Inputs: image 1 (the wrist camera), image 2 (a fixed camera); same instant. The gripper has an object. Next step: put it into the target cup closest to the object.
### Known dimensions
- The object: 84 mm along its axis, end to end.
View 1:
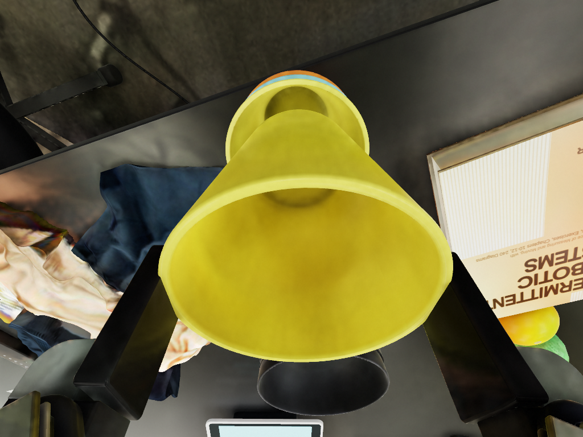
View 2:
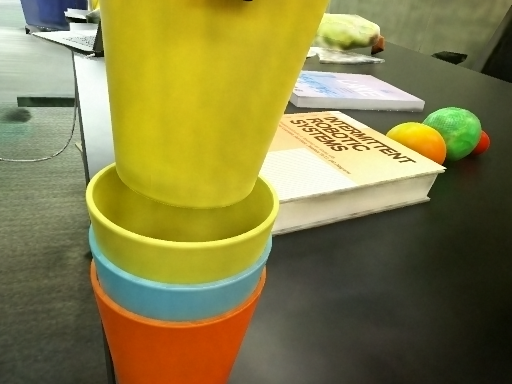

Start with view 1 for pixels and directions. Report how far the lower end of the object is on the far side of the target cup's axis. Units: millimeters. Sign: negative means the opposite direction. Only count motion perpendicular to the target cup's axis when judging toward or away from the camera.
0

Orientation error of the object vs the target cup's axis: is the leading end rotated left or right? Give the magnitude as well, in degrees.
0°

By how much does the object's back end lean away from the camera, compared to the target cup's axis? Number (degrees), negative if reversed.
4

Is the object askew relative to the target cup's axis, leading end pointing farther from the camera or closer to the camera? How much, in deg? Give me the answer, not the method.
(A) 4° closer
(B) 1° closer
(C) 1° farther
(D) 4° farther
A

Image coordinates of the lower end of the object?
(298, 163)

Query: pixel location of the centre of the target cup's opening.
(297, 159)

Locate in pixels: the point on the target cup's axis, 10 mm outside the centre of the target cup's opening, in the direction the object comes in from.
(297, 166)

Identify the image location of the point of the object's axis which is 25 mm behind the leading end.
(298, 188)

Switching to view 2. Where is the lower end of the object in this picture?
(186, 175)

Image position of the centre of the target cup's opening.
(186, 189)

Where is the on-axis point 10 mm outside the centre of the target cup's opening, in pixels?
(188, 168)

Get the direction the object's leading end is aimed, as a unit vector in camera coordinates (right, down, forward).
[-0.21, 0.87, 0.46]

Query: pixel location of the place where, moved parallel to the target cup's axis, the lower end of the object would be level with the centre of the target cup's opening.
(185, 189)

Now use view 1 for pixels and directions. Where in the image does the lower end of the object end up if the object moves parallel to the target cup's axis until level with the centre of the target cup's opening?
(297, 158)

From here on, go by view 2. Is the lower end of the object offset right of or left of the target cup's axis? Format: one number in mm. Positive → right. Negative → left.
0
